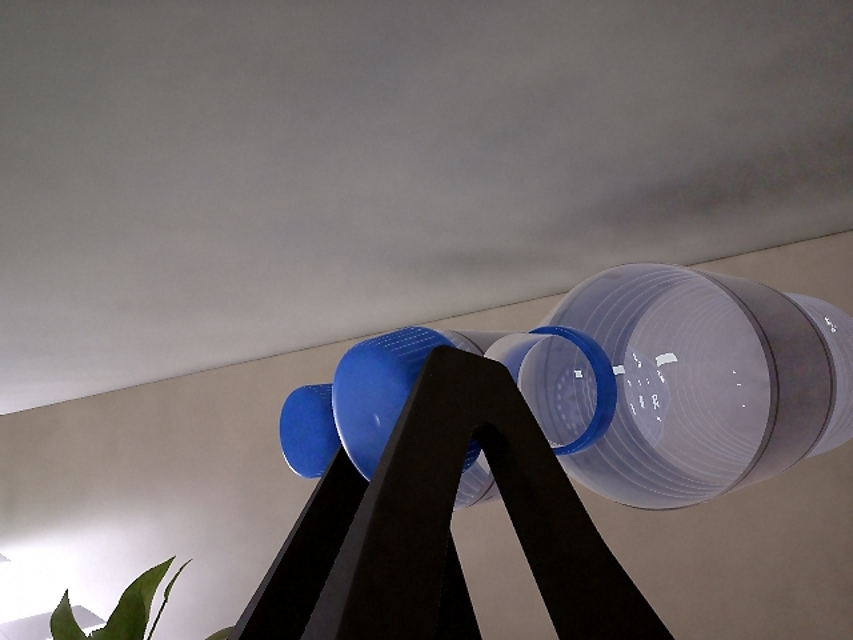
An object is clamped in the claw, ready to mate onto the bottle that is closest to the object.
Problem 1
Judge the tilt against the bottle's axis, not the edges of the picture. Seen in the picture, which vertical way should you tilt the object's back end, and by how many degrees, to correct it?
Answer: Up, 12°

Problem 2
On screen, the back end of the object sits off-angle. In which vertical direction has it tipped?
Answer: Down

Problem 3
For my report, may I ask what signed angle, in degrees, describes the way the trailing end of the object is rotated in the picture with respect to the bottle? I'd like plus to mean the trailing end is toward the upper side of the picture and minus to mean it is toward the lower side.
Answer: -12°

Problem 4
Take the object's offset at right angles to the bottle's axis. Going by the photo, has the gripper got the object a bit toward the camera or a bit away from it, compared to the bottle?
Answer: A bit away from the camera, 1.7 mm.

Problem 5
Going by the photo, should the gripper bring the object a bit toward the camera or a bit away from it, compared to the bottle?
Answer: A bit toward the camera, 1.7 mm.

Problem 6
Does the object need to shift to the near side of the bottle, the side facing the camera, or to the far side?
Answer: near

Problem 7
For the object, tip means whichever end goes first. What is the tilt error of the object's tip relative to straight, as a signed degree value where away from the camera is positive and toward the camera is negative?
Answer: -4°

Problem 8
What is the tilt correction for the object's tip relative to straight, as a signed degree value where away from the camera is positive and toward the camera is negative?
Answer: +4°

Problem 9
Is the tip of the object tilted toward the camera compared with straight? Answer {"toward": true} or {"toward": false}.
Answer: {"toward": true}
